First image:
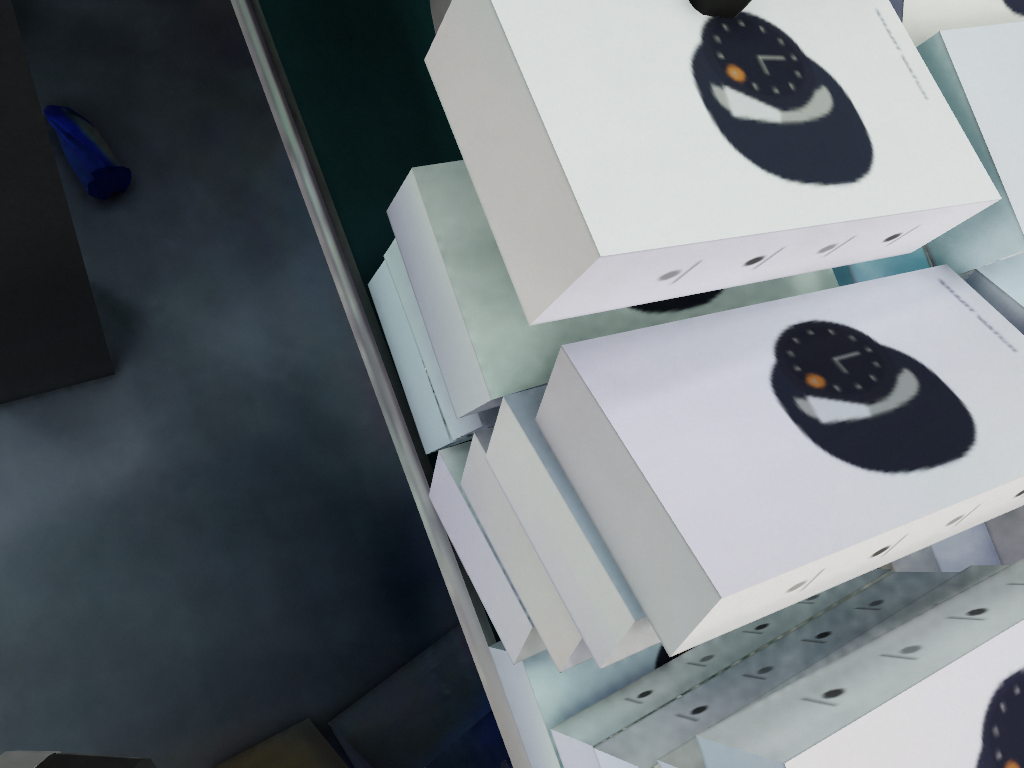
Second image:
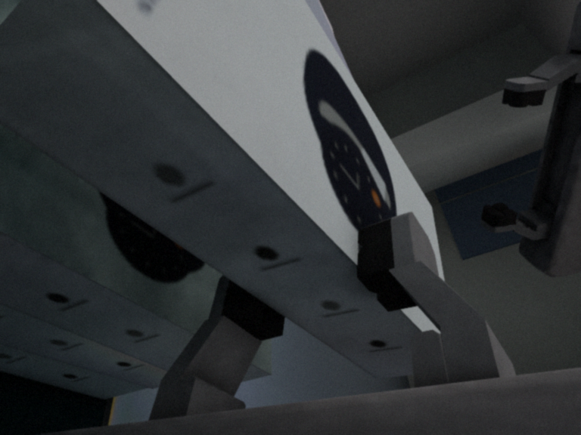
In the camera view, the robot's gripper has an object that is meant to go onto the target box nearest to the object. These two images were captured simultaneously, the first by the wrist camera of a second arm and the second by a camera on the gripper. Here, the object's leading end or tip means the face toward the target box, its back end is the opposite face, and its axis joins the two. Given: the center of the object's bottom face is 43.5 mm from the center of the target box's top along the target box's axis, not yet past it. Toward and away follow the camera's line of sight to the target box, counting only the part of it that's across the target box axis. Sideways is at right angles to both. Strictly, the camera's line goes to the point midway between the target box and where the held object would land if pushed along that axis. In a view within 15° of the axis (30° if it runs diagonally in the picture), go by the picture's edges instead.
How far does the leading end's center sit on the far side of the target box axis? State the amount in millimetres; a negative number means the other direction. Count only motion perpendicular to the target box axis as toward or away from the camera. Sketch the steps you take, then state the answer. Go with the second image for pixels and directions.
The second image: leading end at (271, 193), target box at (161, 211)
The first image: leading end at (700, 169), target box at (651, 237)
Let g be the gap along the axis, d the offset away from the second image's camera, and s the offset downward in the second image
s ≈ 10.7 mm
In the second image it looks 35.4 mm out along the axis: 0.81 g + 0.59 d - 0.02 s = 35.4
In the first image it looks 23.3 mm out along the axis: 0.65 g - 0.64 d - 0.42 s = 23.3
Solving: g = 43.5 mm, d = 0.7 mm
So: +0.7

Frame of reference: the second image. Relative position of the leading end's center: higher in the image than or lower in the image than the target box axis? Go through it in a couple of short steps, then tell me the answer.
Leading end at (271, 193), target box at (161, 211)
Gap along the axis ≈ 43.5 mm
Pushed straight on, it lands at (174, 236)
Its miss has a component of 28.0 px down in the image
Scale that way ≈ 2.62 px/mm
Offset = 28.0 / 2.62 = 10.7 mm
So: lower

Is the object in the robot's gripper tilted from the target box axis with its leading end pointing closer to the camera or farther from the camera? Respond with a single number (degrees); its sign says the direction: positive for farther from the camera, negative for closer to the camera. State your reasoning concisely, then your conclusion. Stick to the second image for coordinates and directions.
Leading end at (271, 193)
30 mm back along its center line: (347, 162)
If it were straight, that would be at (350, 159)
The difference has a component of 2.7 px closer to the camera
At about 0.53 px/mm, that's 2.7 / 0.53 = 5.1 mm
Its back end leans asin(5.1 / 30) = 10° that way, so its leading end points farther from the camera
So: +10

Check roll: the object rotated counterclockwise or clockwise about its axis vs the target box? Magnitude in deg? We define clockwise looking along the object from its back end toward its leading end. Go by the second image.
clockwise, 2°

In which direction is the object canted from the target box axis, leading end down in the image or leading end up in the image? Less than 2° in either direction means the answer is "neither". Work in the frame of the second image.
neither

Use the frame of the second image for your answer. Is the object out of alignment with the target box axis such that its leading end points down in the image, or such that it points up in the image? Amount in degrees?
up, 1°
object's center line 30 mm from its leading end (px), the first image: (767, 104)
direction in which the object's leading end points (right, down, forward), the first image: [-0.42, 0.37, 0.83]
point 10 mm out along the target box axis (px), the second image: (181, 201)
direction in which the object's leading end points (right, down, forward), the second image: [-0.82, 0.29, 0.49]
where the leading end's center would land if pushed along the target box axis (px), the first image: (626, 225)
